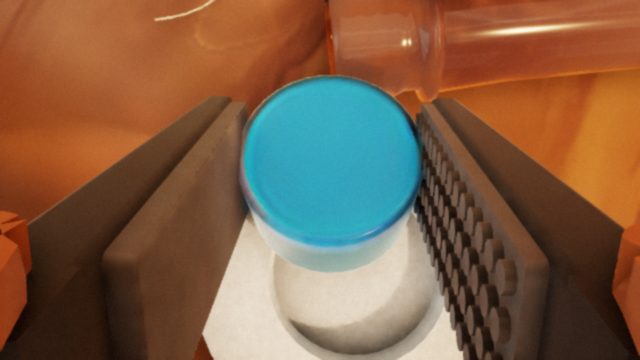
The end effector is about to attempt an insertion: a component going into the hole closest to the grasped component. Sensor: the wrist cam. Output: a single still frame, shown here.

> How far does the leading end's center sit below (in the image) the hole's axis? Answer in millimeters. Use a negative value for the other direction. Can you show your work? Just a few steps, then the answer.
Leading end at (330, 195), hole at (358, 275)
Gap along the axis ≈ 5.6 mm
Pushed straight in, it lands at (330, 197)
Its miss has a component of 78.3 px toward the top of the picture
Scale that way ≈ 4.76 px/mm
Offset = 78.3 / 4.76 = 16.4 mm
Final answer: -16.4

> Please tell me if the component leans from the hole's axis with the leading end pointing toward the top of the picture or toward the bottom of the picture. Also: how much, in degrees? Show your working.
Leading end at (330, 195)
20 mm back along its center line: (330, 153)
If it were straight, that would be at (332, 188)
The difference has a component of 35.1 px toward the top of the picture
At about 5.87 px/mm, that's 35.1 / 5.87 = 6.0 mm
Its tail end leans asin(6.0 / 20) = 17° that way, so its leading end points toward the bottom of the picture
Final answer: Down, 17°

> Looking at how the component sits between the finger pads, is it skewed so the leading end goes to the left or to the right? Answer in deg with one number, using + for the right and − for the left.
0

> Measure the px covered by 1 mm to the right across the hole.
4.8

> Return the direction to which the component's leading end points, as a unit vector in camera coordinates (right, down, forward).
[0.02, 0.38, 0.92]

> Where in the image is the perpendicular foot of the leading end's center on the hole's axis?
(360, 277)
